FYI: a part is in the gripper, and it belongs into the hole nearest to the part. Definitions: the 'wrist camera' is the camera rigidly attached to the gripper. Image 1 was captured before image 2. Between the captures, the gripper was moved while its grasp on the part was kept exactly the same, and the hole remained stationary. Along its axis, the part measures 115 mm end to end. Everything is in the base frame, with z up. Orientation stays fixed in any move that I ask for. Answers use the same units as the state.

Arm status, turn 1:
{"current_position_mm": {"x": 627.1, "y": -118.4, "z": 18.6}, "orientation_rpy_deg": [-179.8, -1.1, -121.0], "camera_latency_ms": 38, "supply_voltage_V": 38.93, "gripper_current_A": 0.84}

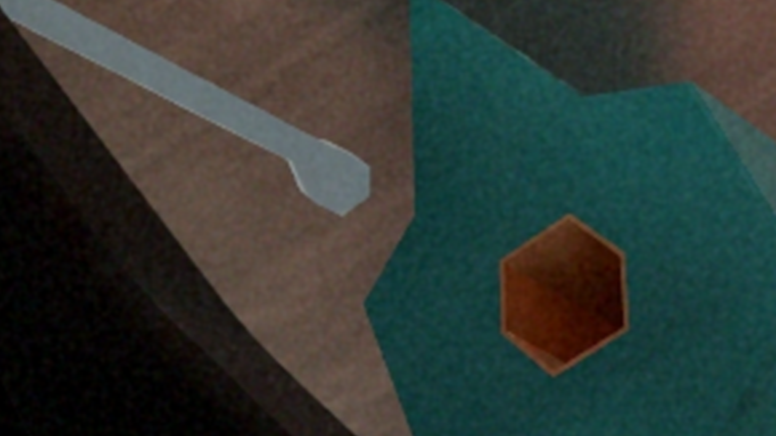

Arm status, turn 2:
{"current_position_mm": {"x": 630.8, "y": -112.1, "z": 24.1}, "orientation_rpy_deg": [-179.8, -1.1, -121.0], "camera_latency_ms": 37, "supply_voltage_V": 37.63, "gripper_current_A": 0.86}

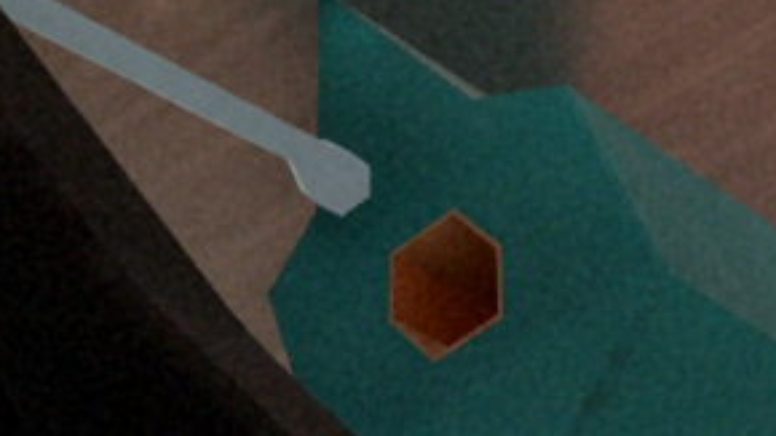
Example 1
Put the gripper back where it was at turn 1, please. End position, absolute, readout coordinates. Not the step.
{"x": 627.1, "y": -118.4, "z": 18.6}
